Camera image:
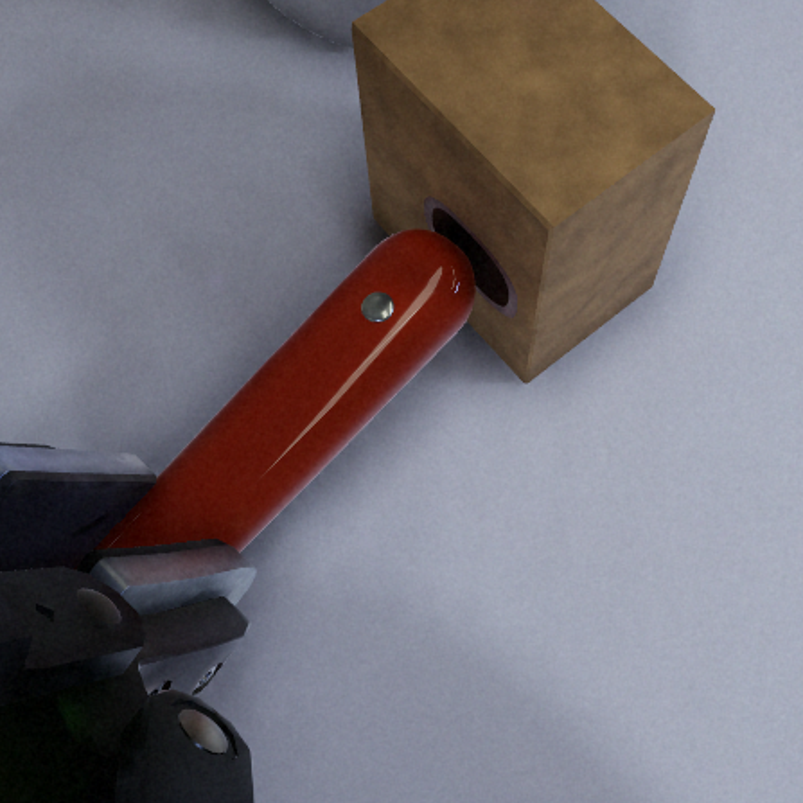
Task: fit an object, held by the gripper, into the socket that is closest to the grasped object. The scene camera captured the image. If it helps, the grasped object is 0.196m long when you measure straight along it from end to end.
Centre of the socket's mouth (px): [469, 257]
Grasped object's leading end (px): [455, 248]
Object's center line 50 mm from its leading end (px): [225, 487]
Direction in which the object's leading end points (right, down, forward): [0.66, -0.71, 0.26]
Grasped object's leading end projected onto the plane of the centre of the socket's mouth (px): [464, 242]

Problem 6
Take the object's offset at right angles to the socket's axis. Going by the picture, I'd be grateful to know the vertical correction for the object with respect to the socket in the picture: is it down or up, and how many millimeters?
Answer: Down, 2.4 mm

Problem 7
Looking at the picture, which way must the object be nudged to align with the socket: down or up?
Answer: Down

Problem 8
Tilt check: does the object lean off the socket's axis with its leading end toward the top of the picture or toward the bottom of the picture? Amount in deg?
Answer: Up, 10°

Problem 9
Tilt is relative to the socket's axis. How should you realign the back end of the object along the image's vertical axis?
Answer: Tilt it up

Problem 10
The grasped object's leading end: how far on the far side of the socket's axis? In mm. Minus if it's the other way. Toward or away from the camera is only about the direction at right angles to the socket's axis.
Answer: -2.1

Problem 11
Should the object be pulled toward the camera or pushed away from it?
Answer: pushed
